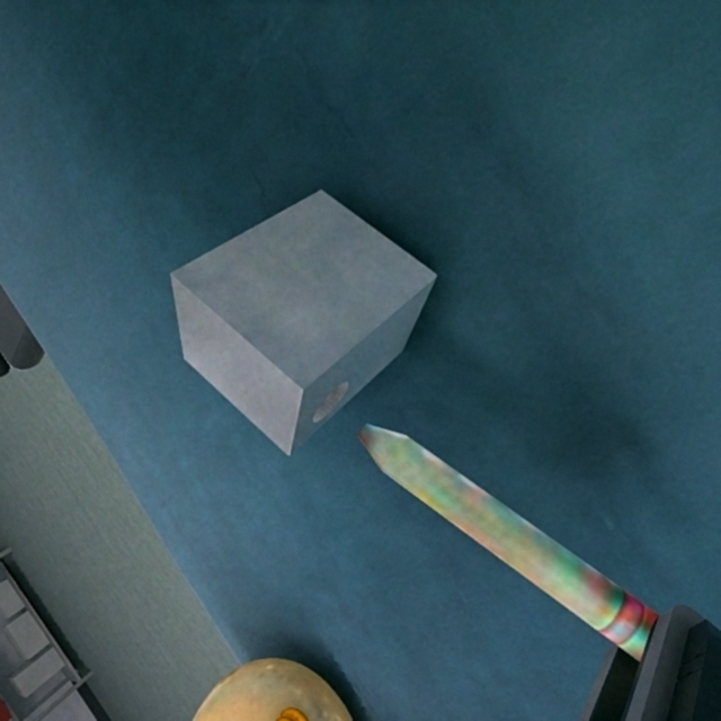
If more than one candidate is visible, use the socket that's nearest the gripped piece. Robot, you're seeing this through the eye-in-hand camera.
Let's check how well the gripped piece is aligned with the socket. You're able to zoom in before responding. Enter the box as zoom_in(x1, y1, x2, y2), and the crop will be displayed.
zoom_in(250, 360, 460, 570)
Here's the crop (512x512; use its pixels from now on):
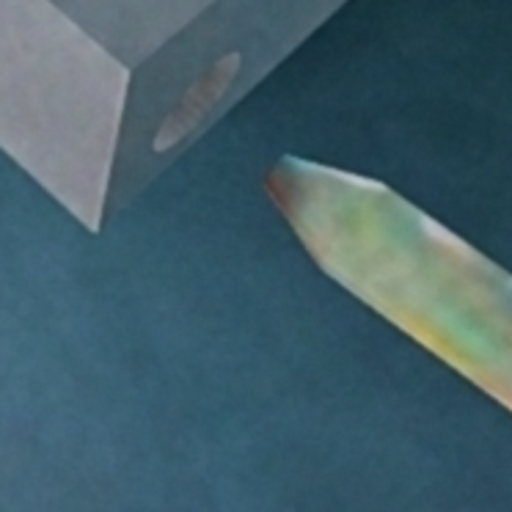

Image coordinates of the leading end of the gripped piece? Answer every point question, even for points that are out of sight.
x=273, y=169

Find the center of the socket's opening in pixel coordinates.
x=197, y=102

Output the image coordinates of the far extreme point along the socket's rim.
x=208, y=111

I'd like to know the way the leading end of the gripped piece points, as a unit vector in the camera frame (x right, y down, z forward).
[-0.80, -0.55, 0.25]

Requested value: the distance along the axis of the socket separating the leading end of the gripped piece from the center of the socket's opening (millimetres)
12.8 mm

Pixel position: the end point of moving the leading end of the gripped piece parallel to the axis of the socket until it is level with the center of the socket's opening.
x=190, y=96

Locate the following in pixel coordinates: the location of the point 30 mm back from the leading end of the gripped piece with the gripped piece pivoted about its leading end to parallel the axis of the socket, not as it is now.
x=484, y=352

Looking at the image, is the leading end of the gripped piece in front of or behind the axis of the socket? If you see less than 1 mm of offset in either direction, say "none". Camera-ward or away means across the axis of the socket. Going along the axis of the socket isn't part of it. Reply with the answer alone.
in front

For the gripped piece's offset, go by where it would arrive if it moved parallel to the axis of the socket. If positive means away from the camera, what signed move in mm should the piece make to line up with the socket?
+4.5 mm

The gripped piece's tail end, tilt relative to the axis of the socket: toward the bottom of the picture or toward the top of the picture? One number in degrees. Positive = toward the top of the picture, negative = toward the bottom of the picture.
5

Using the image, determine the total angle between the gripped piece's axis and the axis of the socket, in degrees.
5°
